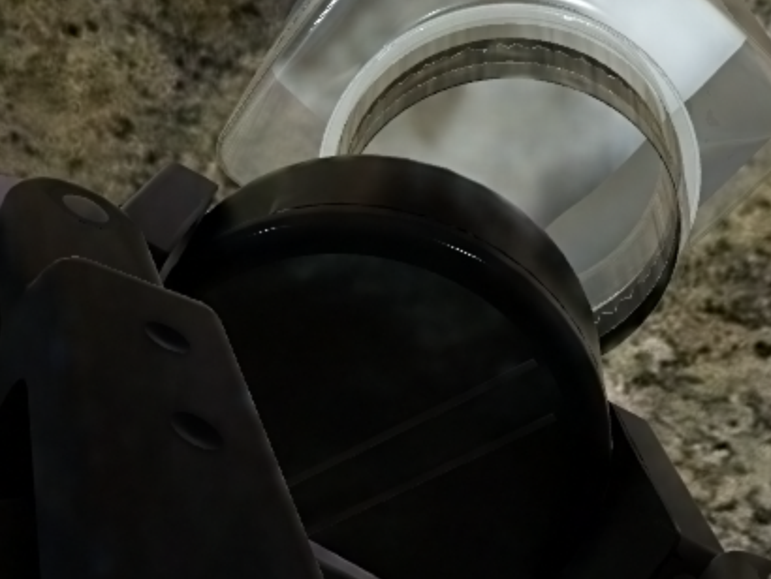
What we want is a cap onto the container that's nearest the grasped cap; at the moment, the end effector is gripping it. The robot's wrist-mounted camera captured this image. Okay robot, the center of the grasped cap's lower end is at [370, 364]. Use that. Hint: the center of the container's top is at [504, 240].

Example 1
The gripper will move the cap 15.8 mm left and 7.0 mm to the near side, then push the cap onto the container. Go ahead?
Not yet. That move goes the wrong way. Swing the cap's rear end 4 degrees to the far side, pivoting on its leading end. Shift the cap 15.8 mm right and 7.0 mm to the near side. Then slide it straight on.
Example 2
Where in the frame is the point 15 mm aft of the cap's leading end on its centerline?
[354, 430]
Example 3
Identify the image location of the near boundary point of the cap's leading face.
[382, 152]
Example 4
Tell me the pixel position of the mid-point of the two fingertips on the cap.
[375, 346]
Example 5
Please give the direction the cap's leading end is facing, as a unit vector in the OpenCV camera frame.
[0.16, -0.42, 0.89]
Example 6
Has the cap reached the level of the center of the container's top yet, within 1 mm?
no
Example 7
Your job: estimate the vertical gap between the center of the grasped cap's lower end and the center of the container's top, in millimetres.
22.6 mm
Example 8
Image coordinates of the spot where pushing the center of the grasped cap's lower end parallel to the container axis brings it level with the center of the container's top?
[385, 276]
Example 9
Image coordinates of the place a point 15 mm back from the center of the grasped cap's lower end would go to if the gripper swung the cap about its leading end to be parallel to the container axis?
[357, 438]
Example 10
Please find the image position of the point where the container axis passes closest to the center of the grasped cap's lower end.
[505, 327]
